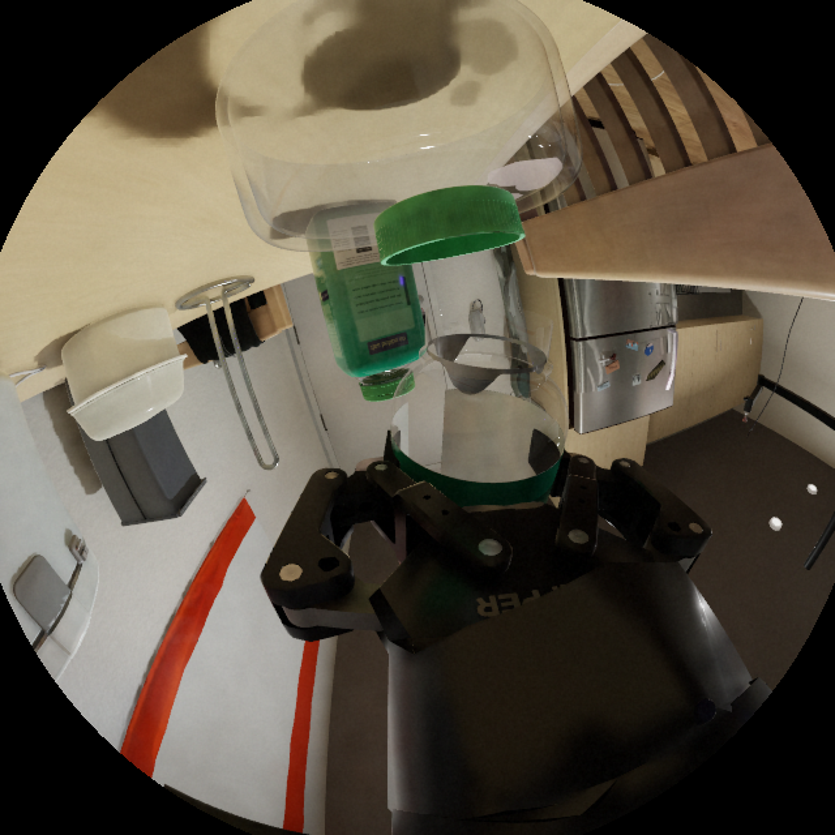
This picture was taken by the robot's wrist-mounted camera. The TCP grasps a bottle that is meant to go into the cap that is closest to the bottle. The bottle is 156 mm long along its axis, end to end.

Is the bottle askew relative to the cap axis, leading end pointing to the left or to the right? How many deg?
13° right

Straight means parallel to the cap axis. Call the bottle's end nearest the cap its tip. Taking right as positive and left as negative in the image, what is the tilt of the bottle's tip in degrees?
13°

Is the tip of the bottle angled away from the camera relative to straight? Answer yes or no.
no

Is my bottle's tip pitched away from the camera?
No.

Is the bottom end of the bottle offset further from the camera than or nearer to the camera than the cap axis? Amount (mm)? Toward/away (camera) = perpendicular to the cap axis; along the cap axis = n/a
Hard to tell from this view: probably between 16.0 mm nearer and 1.0 mm further. A closer look or another angle would help.

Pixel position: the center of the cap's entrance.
(452, 247)

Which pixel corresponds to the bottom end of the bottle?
(489, 313)

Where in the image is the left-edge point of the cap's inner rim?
(387, 262)

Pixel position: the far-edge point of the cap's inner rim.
(456, 254)

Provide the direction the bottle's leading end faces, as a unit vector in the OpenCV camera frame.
[0.00, -0.87, -0.49]

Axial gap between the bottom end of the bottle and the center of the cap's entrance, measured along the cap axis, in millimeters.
28.8 mm

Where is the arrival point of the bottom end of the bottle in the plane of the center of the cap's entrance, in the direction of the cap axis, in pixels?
(476, 241)

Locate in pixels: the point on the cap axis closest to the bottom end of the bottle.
(466, 315)

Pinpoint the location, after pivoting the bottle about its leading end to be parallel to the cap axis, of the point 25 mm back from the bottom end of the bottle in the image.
(498, 373)

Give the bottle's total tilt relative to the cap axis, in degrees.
14
